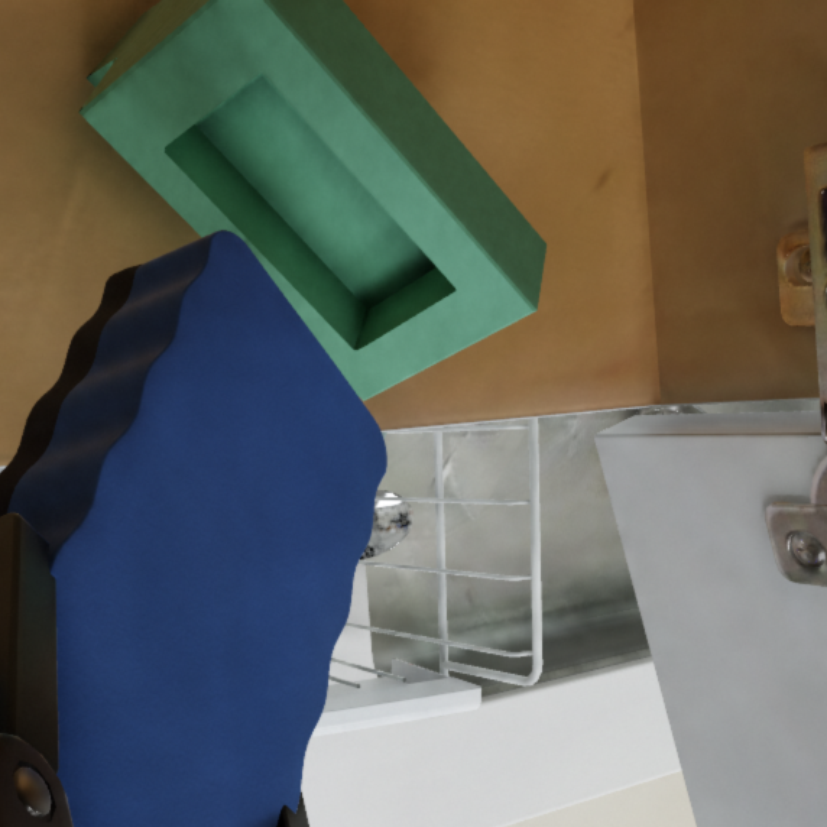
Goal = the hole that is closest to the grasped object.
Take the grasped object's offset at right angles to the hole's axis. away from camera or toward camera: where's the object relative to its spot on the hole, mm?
toward camera, 4 mm
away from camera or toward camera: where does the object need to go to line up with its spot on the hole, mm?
away from camera, 4 mm
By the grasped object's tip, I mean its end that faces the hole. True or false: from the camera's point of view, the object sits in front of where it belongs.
True
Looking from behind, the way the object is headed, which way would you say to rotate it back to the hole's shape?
Counterclockwise.
